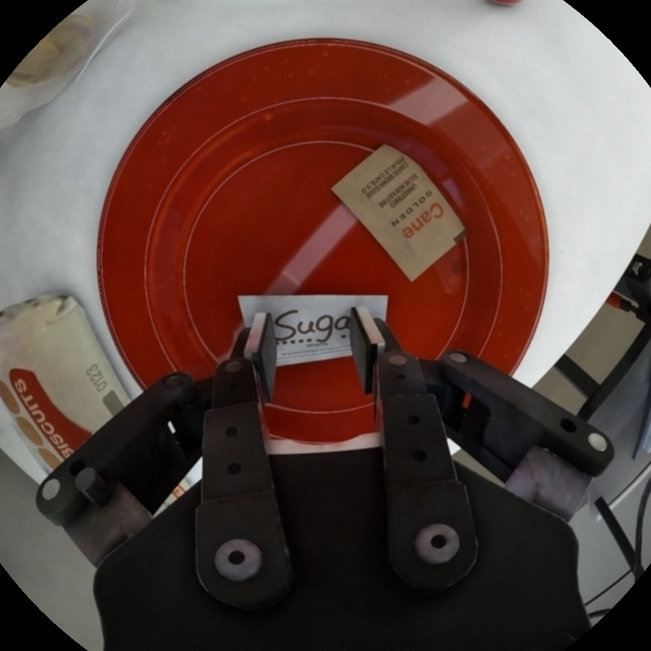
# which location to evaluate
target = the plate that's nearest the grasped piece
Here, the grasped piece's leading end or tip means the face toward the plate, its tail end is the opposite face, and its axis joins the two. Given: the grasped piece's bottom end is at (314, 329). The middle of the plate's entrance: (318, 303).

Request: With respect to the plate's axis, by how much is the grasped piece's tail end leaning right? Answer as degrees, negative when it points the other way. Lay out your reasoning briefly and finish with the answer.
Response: Leading end at (314, 329)
10 mm back along its center line: (314, 343)
If it were straight, that would be at (314, 339)
The difference has a component of 0.4 px right
At about 2.33 px/mm, that's 0.4 / 2.33 = 0.2 mm
Its tail end leans asin(0.2 / 10) = 1° that way, so its leading end points left
=> 1

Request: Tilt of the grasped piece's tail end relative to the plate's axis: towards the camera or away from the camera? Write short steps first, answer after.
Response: Leading end at (314, 329)
10 mm back along its center line: (314, 343)
If it were straight, that would be at (314, 339)
The difference has a component of 4.4 px away from the camera
At about 2.05 px/mm, that's 4.4 / 2.05 = 2.1 mm
Its tail end leans asin(2.1 / 10) = 12° that way, so its leading end points towards the camera
=> away

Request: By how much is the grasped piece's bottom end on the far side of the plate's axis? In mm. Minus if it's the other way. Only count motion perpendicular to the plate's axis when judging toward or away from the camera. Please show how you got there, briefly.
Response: Leading end at (314, 329), plate at (318, 303)
Gap along the axis ≈ 5.3 mm
Pushed straight in, it lands at (314, 324)
Its miss has a component of 20.6 px away from the camera
Scale that way ≈ 1.96 px/mm
Offset = 20.6 / 1.96 = 10.5 mm
=> 10.5

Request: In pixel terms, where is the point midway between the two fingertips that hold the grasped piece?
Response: (313, 326)

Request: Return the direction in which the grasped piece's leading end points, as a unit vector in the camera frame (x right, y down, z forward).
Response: [-0.05, -0.61, 0.79]

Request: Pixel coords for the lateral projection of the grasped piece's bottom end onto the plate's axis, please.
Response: (318, 308)
